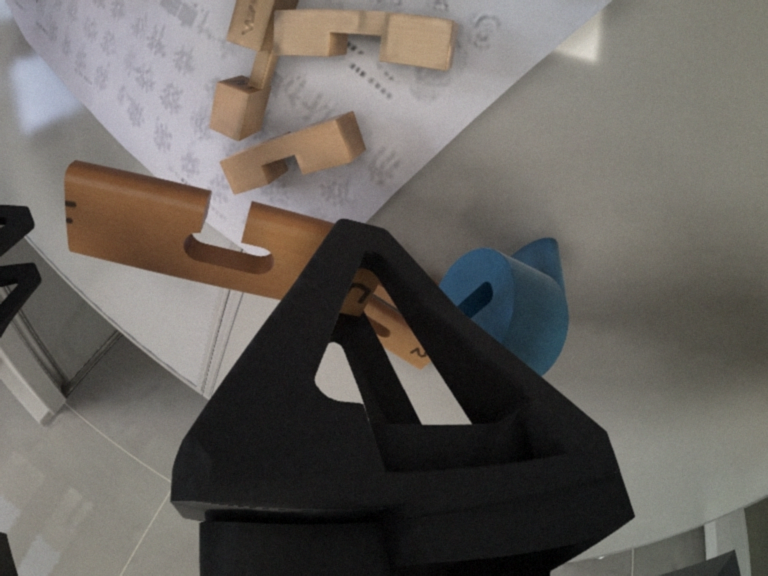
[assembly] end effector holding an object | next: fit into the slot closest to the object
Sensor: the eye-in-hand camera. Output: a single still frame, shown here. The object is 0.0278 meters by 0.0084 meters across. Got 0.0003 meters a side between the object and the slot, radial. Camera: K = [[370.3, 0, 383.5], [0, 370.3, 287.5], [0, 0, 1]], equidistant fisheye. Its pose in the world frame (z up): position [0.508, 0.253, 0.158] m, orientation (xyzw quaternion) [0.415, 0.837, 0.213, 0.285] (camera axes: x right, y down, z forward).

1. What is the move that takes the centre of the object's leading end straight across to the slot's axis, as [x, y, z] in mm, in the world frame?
[3.5, -1.3, -2.9]
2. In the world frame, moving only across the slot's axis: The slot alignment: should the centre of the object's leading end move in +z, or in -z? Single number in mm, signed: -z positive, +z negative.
2.9
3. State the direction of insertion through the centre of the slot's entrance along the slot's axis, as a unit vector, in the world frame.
[0.00, 0.91, -0.41]
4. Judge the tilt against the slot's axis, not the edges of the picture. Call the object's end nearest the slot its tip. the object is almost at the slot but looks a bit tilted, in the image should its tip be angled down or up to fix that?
its tip should be angled down.
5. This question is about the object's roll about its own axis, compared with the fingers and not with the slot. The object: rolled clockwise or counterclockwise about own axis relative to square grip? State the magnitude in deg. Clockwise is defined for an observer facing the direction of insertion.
7° counterclockwise
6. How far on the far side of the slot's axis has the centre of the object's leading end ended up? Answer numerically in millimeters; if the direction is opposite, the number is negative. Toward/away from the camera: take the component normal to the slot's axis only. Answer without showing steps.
-4.8
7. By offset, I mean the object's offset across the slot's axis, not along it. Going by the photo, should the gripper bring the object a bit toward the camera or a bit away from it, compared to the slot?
A bit away from the camera, 4.8 mm.
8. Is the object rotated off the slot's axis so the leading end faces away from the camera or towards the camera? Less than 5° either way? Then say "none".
none
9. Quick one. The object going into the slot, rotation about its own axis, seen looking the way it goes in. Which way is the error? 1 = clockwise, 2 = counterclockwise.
2
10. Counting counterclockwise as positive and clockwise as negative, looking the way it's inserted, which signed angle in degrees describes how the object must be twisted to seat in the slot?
-11°
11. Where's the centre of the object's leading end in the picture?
(373, 279)
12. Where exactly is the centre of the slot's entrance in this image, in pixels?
(466, 310)
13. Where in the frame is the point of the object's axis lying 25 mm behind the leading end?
(293, 260)
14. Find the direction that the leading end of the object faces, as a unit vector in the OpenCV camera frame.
[0.89, 0.21, 0.40]
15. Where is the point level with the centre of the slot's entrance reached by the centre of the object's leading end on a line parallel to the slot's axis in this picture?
(474, 311)
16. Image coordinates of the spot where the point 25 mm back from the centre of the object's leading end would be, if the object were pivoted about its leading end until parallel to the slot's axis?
(295, 254)
